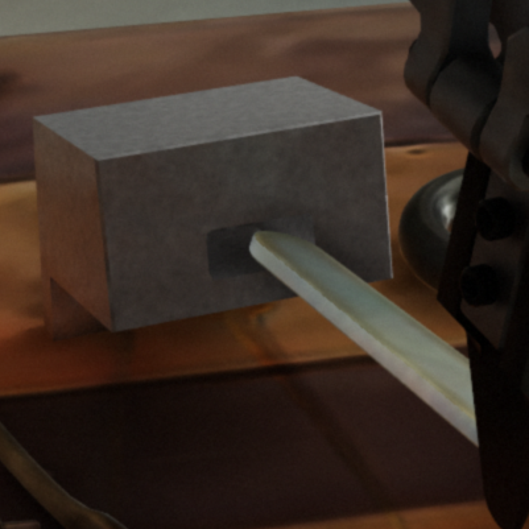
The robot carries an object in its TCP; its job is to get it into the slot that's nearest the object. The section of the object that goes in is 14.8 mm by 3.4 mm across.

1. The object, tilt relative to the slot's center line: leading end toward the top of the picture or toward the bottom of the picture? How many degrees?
Up, 10.7°
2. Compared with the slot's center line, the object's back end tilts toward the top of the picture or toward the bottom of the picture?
Down
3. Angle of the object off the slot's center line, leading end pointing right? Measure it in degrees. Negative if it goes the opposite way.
-8.7
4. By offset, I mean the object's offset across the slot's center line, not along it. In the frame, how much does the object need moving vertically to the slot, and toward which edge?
2.4 mm, toward the bottom edge
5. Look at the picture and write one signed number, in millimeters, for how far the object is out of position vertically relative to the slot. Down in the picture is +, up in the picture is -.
-2.4 mm
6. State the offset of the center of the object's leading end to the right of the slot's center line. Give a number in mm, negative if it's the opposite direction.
-0.2
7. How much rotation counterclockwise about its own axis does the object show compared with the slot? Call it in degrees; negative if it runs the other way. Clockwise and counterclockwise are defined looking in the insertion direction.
-18.8
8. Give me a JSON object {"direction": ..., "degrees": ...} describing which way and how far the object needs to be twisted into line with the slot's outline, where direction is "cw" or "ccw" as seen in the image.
{"direction": "ccw", "degrees": 18.8}
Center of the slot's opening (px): (261, 246)
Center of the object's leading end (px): (269, 239)
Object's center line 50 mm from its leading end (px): (423, 360)
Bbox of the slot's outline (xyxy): [205, 212, 316, 281]
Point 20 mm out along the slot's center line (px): (303, 273)
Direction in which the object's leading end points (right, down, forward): [-0.49, -0.37, 0.79]
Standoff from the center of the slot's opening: 4.3 mm
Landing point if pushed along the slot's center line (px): (260, 233)
